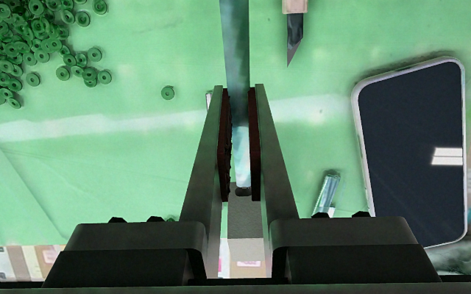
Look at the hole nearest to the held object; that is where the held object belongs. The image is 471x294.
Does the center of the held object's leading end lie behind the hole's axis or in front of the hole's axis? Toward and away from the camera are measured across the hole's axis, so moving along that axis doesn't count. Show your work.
Leading end at (244, 184), hole at (243, 191)
Gap along the axis ≈ 13.8 mm
Pushed straight in, it lands at (244, 195)
Its miss has a component of 3.7 px toward the viewer
Scale that way ≈ 1.39 px/mm
Offset = 3.7 / 1.39 = 2.7 mm
Final answer: in front
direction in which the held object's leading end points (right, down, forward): [0.05, 0.60, 0.80]
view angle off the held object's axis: 30 degrees
